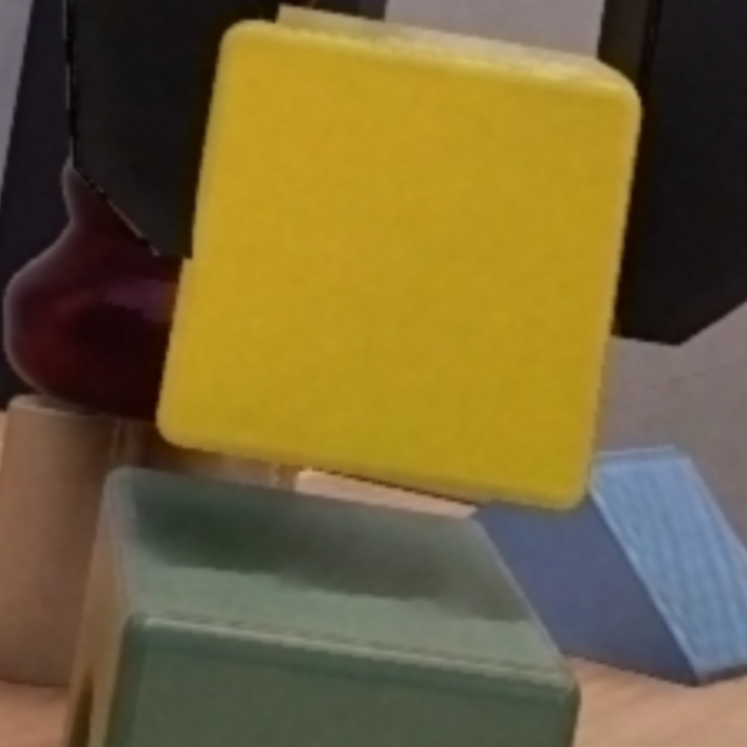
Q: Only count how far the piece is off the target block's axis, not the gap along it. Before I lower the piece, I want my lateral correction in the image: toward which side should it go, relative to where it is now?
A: The left.

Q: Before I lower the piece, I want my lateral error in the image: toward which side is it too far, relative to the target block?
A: The right.

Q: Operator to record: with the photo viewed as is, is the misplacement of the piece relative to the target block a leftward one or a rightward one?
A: Rightward
